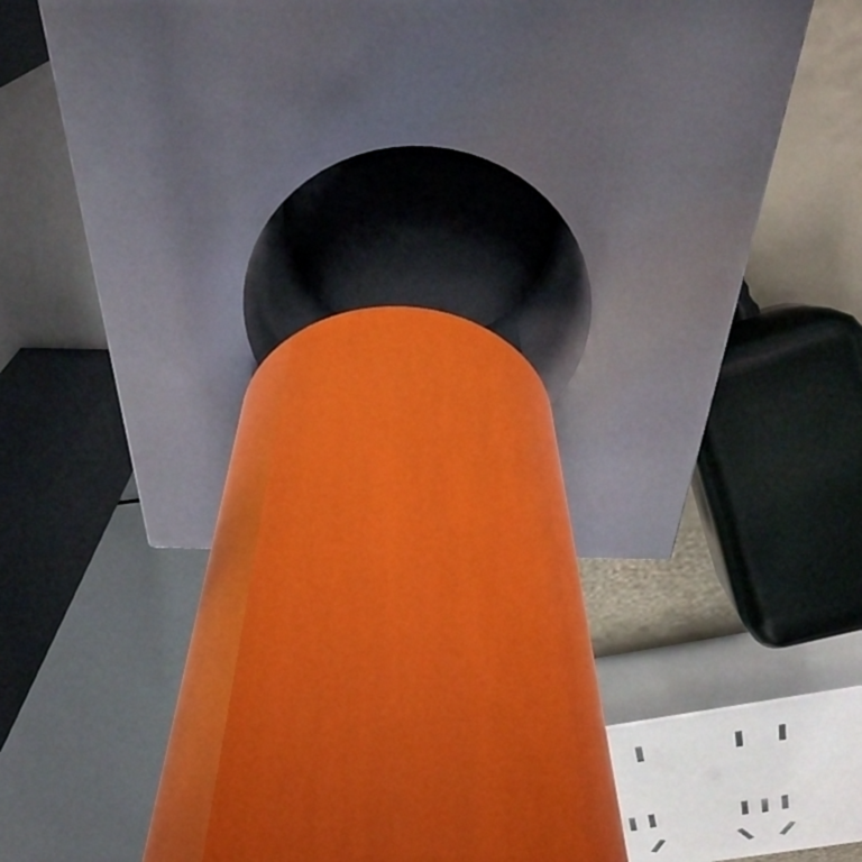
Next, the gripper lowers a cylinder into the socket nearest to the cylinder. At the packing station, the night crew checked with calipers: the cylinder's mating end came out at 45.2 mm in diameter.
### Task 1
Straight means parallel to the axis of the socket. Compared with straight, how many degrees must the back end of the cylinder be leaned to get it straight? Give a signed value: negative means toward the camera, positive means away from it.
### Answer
-9°
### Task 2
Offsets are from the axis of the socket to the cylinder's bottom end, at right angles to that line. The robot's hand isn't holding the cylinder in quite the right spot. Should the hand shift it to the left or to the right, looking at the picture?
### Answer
It should shift it to the right.
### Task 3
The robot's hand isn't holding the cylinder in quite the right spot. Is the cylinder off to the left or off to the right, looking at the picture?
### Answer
It's off to the left.
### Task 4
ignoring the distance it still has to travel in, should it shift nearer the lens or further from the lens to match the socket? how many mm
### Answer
nearer the lens, 15.6 mm
